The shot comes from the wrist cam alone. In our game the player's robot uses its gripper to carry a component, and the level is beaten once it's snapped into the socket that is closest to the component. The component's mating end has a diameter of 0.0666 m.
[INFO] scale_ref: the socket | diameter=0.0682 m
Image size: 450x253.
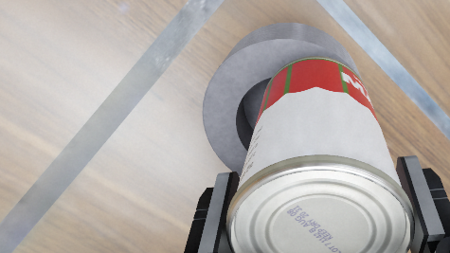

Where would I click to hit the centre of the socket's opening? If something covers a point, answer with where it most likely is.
(288, 127)
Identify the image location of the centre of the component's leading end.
(316, 110)
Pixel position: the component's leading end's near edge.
(319, 55)
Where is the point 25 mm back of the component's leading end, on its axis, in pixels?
(317, 130)
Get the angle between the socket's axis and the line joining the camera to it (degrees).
28.2°
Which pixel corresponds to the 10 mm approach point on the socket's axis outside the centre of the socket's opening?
(287, 134)
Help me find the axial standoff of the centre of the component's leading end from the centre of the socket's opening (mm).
3.3 mm
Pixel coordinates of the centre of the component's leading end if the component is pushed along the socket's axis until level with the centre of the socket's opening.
(316, 107)
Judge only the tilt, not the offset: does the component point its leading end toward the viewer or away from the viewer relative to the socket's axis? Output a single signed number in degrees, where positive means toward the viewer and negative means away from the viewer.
1.7
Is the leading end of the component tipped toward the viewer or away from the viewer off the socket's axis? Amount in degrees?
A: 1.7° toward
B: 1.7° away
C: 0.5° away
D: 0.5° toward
A
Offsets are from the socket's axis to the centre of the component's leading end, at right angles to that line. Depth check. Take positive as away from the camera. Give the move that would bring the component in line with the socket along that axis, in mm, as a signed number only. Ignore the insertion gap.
+14.3
